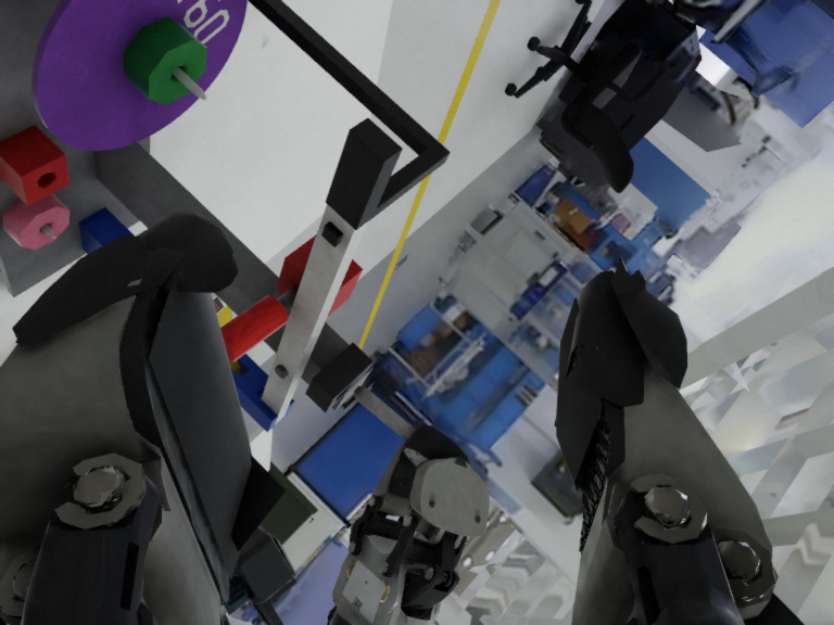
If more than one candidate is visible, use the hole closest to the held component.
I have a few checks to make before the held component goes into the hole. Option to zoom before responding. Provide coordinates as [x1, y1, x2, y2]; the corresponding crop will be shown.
[290, 340, 400, 450]
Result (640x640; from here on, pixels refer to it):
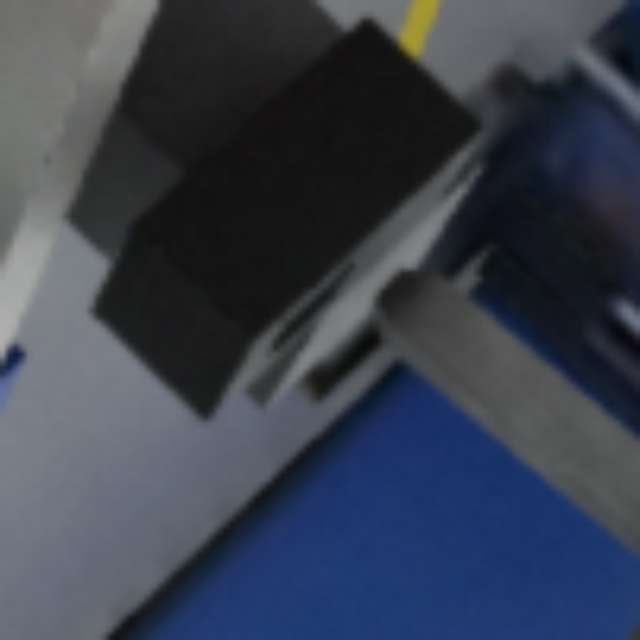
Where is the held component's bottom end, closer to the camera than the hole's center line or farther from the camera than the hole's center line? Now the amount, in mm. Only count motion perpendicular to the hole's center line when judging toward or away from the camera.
Hard to tell from this view: somewhere between 10.0 mm closer and 19.0 mm farther. I'd look again from closer, or from another side.
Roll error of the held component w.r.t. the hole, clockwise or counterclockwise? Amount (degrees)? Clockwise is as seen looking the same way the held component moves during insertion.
Can't tell exactly from this view: probably between 7 degrees clockwise and 32 degrees counterclockwise. A closer look or another angle would help.
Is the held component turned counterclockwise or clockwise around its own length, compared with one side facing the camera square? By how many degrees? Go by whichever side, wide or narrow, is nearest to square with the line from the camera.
Hard to tell from this view: probably between 24 degrees clockwise and 16 degrees counterclockwise. A closer look or another angle would help.
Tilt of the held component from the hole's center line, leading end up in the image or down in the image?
Down
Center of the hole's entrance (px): (310,310)
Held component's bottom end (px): (385,287)
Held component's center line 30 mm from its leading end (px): (577,446)
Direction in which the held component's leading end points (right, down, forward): [-0.77, -0.63, 0.08]
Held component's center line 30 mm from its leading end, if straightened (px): (565,459)
